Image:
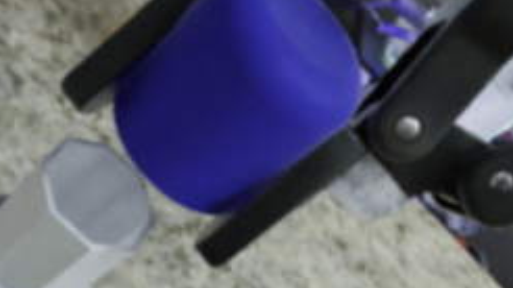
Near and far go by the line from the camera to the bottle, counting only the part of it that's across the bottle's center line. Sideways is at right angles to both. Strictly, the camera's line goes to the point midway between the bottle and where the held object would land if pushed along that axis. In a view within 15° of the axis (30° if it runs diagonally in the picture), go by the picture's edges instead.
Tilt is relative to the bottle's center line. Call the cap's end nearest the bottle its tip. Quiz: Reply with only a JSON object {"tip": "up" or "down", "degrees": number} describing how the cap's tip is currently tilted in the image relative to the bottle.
{"tip": "down", "degrees": 2}
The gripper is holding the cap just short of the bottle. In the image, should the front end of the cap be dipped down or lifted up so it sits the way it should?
up
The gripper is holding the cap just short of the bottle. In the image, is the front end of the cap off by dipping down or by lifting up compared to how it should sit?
down
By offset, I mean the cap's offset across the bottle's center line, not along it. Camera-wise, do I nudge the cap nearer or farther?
nearer
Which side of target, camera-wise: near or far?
Far.
